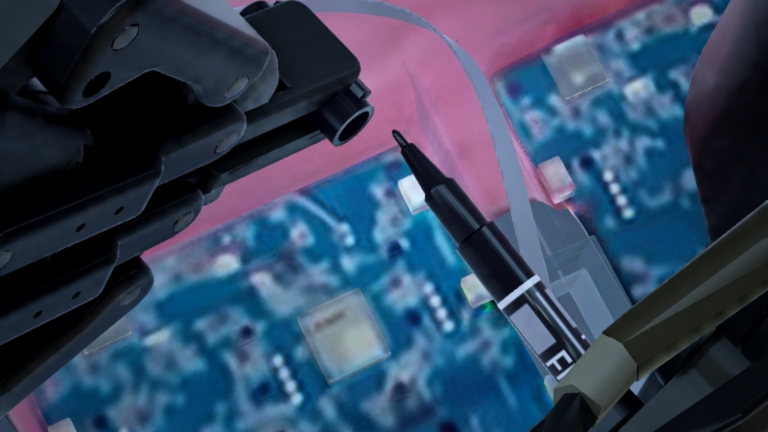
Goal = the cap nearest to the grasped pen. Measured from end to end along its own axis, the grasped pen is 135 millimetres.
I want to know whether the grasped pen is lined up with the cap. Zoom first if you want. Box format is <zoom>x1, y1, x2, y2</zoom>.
<zoom>320, 50, 550, 280</zoom>
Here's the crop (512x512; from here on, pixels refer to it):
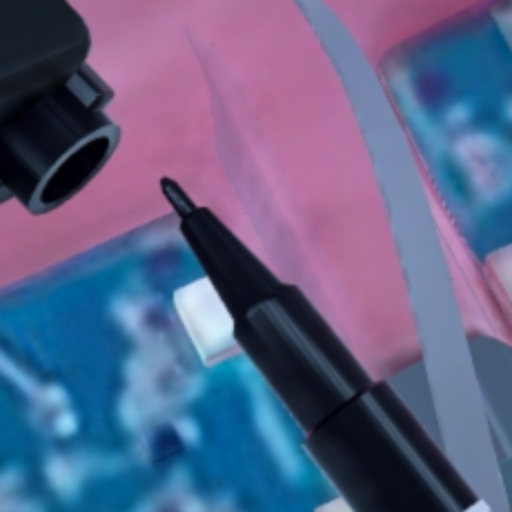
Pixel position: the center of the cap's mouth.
(74, 169)
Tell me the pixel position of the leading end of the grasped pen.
(162, 178)
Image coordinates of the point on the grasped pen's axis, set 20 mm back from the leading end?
(299, 355)
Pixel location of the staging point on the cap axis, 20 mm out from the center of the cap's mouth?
(224, 328)
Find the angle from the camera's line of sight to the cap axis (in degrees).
71.7
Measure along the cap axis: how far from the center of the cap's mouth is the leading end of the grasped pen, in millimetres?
4.1 mm
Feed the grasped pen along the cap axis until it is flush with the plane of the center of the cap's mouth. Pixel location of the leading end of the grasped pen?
(132, 146)
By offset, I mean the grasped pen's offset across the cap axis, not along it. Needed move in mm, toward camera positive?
6.5 mm
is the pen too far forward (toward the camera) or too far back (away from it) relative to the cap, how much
too far back, 6.5 mm
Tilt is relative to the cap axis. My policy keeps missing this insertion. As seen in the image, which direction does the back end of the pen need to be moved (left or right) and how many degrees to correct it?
Right, 5.7 degrees
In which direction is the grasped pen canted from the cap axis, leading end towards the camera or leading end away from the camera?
Towards
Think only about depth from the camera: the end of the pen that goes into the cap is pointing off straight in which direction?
Toward the camera
